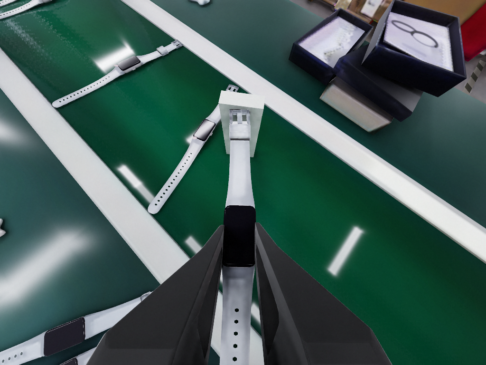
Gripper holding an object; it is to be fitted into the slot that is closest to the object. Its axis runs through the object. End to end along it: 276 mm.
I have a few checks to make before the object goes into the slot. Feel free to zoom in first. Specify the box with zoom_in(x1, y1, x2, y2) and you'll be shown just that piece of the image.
zoom_in(190, 70, 300, 180)
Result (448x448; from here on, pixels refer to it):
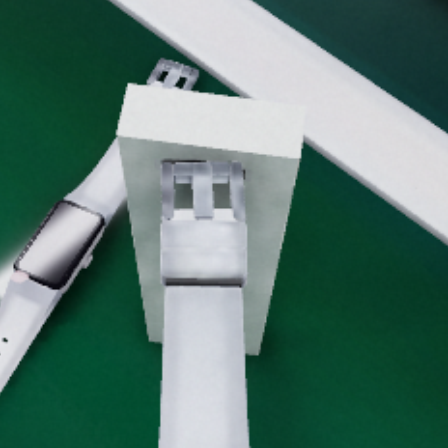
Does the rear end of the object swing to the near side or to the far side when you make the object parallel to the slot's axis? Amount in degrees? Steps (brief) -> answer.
If it were straight, the object would be seen about 47° from end-on
It's seen about 45° from end-on
Its rear end leans 47 - 45 = 2° to the near side, so its leading end points to the far side
Answer: 2° to the far side
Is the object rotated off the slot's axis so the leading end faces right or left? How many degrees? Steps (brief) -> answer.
Leading end at (202, 162)
50 mm back along its center line: (199, 337)
If it were straight, that would be at (172, 337)
The difference has a component of 27.0 px right
At about 4.42 px/mm, that's 27.0 / 4.42 = 6.1 mm
Its rear end leans asin(6.1 / 50) = 7° that way, so its leading end points left
Answer: 7° left
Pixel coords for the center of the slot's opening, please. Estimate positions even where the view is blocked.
(203, 167)
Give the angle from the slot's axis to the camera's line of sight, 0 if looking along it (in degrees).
47
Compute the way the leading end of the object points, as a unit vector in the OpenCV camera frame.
[0.00, -0.95, 0.32]
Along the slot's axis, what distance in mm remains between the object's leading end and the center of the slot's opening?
1.9 mm
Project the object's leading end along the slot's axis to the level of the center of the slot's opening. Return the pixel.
(203, 156)
